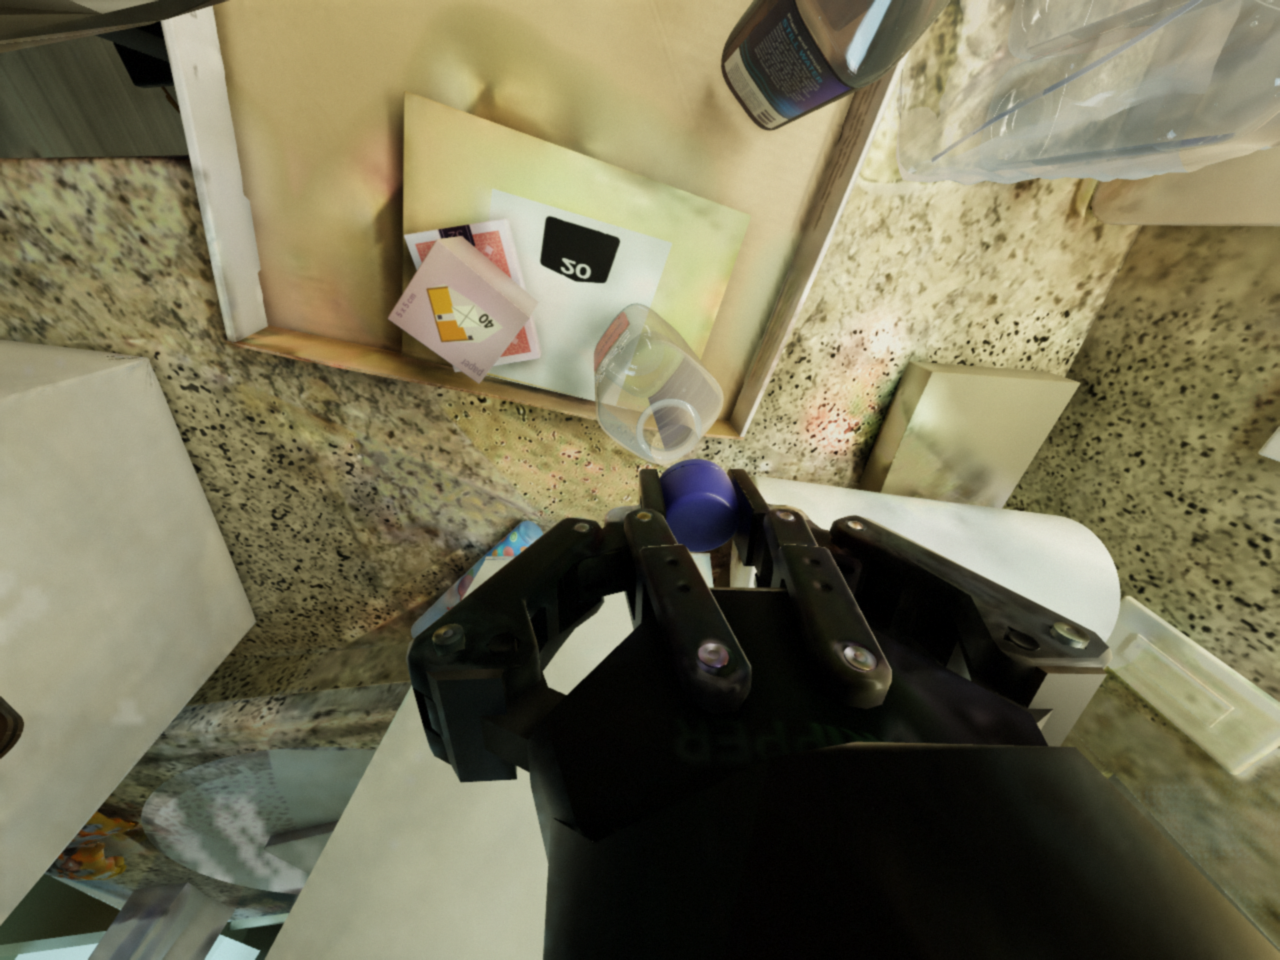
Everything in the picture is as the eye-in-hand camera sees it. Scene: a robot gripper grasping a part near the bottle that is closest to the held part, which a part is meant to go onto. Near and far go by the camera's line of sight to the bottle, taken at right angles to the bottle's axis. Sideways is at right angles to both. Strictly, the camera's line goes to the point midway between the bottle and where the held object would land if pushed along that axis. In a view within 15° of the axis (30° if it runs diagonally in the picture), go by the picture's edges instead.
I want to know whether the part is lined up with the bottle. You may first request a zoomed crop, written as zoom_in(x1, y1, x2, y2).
zoom_in(620, 390, 770, 540)
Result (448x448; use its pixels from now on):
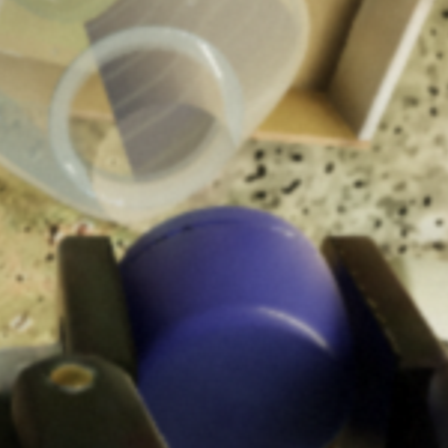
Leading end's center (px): (216, 293)
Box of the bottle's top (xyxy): [92, 104, 238, 233]
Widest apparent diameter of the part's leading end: 223 px
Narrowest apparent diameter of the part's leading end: 172 px
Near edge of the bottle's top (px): (141, 108)
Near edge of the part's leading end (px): (182, 208)
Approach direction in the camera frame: [-0.10, -0.52, 0.85]
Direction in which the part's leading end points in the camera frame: [-0.02, -0.60, 0.80]
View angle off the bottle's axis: 29.1 degrees
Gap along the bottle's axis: 36.3 mm
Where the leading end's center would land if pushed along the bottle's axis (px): (167, 168)

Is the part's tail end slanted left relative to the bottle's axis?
Yes

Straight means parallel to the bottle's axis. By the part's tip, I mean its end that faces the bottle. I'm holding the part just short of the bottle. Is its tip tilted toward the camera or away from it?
Toward the camera.

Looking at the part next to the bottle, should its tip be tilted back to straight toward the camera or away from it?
Its tip should be tilted back away from the camera.
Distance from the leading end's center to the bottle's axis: 0.6 mm
